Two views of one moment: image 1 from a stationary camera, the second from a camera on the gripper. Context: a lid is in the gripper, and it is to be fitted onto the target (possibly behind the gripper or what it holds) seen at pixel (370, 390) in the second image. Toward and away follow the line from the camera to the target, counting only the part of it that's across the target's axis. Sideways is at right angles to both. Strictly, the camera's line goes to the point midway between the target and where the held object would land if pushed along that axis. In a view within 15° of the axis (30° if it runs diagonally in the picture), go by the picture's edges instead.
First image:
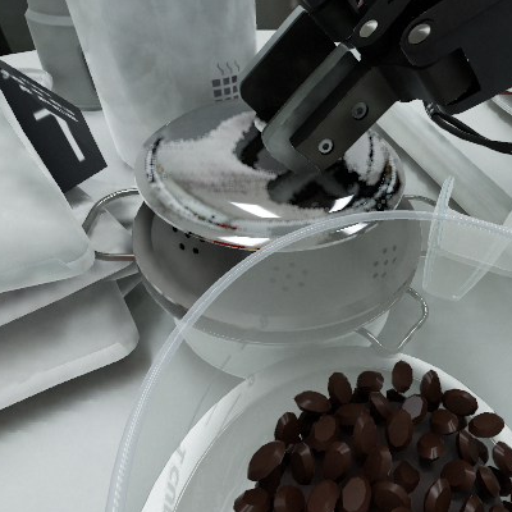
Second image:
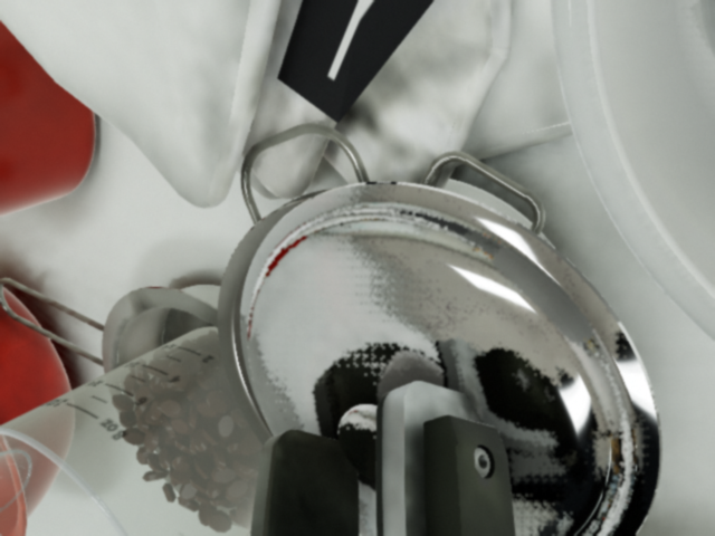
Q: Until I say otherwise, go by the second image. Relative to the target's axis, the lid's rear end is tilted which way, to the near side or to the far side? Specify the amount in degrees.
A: 1° to the far side

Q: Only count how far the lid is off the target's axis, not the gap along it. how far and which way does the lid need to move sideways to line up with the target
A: 8.9 mm left

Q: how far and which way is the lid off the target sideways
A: 8.9 mm right

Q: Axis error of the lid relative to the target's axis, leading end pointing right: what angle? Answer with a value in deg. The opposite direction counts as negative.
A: 1

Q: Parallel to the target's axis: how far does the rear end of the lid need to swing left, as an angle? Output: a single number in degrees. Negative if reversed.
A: -1

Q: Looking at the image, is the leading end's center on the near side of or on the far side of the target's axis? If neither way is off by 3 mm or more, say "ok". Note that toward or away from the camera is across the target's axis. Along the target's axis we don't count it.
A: Near side
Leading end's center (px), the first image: (280, 161)
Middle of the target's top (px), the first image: (289, 215)
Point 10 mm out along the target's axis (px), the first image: (289, 192)
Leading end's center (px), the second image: (415, 399)
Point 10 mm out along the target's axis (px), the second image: (349, 413)
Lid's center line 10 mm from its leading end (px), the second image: (392, 425)
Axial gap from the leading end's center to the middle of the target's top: 10.2 mm
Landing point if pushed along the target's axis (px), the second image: (434, 375)
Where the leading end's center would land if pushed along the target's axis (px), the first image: (280, 184)

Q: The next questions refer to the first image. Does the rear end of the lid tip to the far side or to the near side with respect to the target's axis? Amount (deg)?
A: 1° to the near side

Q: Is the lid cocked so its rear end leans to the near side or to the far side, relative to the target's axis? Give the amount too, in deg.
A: 1° to the near side
